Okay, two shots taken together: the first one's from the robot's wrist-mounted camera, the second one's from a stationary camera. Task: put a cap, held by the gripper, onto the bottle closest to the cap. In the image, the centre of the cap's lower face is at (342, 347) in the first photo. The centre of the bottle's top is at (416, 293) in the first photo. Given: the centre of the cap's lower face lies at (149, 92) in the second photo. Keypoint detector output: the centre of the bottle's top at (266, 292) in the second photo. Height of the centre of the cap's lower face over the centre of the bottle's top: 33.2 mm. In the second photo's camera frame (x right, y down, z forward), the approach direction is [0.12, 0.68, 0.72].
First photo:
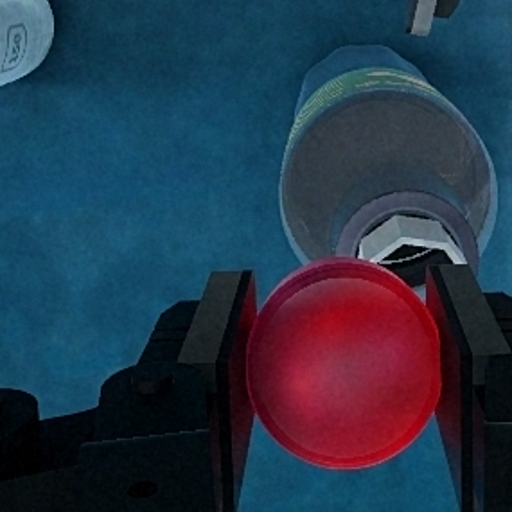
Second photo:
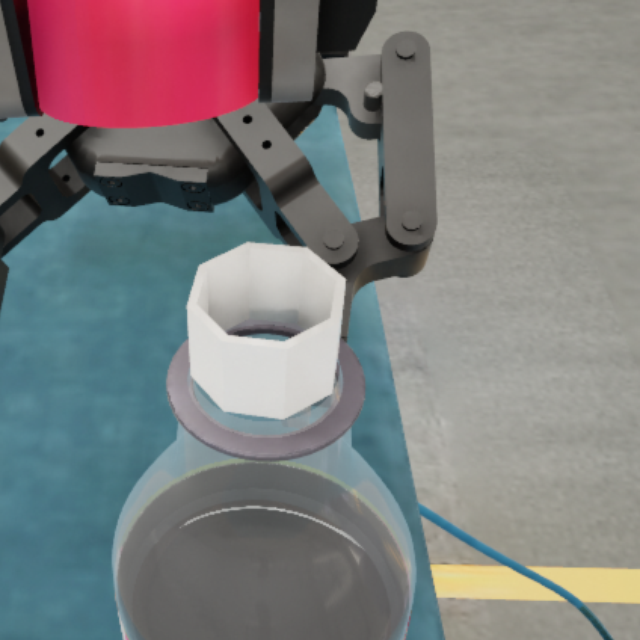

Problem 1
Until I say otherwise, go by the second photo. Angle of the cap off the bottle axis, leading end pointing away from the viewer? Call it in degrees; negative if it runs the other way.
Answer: -15

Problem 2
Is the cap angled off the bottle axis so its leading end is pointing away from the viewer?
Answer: No

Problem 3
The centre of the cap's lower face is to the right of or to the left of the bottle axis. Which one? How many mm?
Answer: Left, 15.7 mm

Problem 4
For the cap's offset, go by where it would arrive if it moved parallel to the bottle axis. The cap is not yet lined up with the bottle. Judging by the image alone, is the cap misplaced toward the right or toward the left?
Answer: Toward the left

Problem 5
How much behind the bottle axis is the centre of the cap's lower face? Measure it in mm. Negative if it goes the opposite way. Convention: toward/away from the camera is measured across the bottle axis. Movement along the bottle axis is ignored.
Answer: 4.2
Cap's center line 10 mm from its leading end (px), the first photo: (343, 356)
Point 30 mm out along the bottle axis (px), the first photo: (434, 356)
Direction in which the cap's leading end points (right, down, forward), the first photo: [-0.02, 0.13, 0.99]
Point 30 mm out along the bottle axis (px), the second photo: (270, 123)
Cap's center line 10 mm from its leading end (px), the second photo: (145, 14)
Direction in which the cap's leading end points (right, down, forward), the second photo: [0.09, 0.85, 0.51]
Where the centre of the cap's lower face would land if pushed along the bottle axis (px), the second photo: (163, 278)
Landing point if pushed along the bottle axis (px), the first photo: (338, 278)
